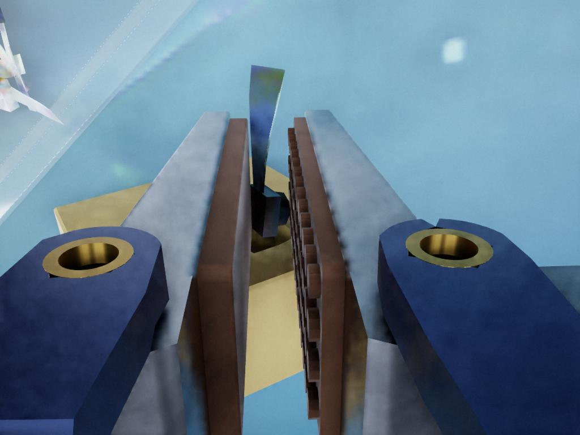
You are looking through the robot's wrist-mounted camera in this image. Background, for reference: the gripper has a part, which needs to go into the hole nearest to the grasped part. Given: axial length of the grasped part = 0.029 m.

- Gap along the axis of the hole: 4.5 mm
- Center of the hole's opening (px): [259, 233]
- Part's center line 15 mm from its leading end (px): [273, 148]
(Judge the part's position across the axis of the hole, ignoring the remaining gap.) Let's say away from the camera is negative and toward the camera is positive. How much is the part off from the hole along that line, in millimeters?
+7.5 mm
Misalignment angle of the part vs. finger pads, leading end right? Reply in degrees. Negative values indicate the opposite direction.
-6
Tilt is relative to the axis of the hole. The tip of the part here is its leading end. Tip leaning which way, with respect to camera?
Toward the camera.
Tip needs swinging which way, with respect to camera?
Away from the camera.
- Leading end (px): [267, 229]
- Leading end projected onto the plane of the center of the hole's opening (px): [269, 250]
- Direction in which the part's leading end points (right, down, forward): [-0.09, 0.93, 0.36]
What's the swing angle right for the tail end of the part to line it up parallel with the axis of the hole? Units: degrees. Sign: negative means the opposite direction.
-11
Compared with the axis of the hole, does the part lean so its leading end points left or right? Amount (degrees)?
11 deg left
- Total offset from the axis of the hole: 7.7 mm
